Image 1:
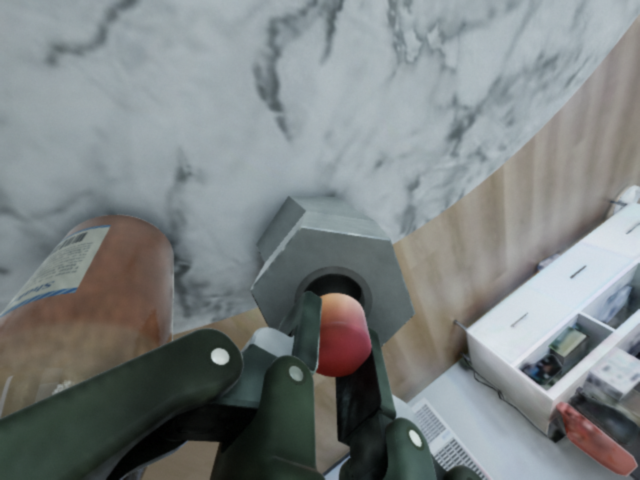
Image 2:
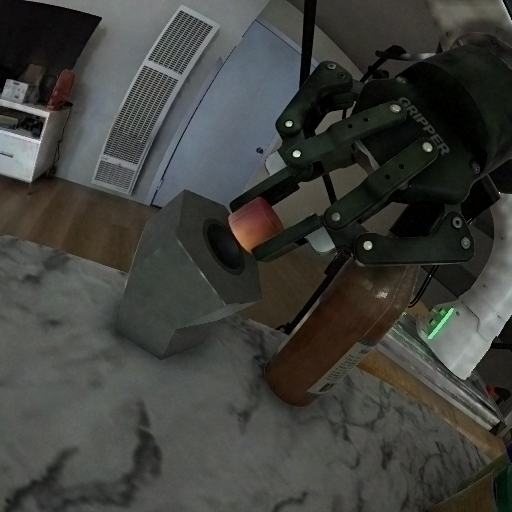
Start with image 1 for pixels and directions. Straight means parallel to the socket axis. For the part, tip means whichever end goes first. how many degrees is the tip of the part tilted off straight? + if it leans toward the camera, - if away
+5°
